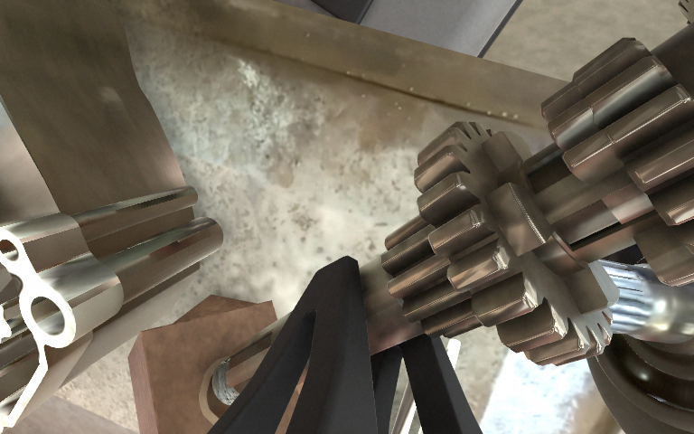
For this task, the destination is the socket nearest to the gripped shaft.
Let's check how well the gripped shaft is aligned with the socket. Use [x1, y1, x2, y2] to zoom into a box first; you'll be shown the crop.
[180, 304, 310, 434]
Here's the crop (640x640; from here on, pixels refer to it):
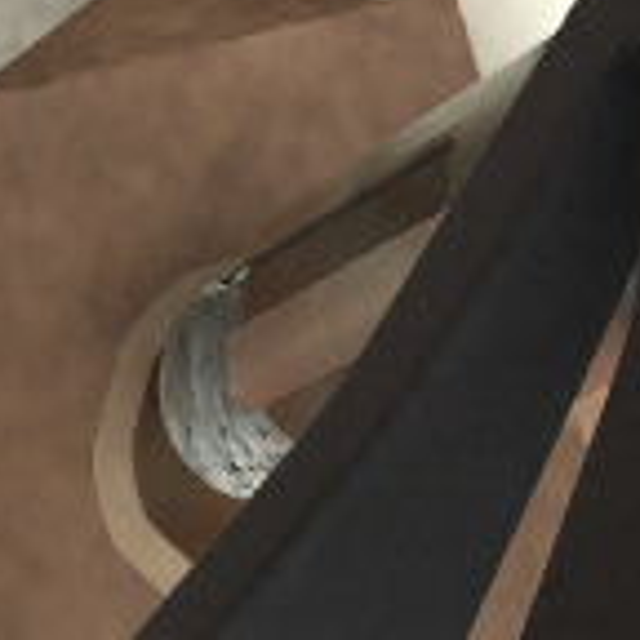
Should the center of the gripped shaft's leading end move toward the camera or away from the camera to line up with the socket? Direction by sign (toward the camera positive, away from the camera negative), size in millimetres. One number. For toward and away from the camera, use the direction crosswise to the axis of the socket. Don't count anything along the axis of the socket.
-1.1
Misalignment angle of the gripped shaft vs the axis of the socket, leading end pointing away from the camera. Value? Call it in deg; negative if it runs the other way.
-11
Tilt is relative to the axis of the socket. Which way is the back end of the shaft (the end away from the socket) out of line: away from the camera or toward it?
Away from the camera
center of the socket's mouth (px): (279, 429)
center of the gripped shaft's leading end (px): (258, 384)
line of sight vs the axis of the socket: 17°
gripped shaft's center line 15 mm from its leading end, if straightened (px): (318, 354)
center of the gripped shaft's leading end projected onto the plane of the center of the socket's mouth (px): (250, 388)
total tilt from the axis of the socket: 11°
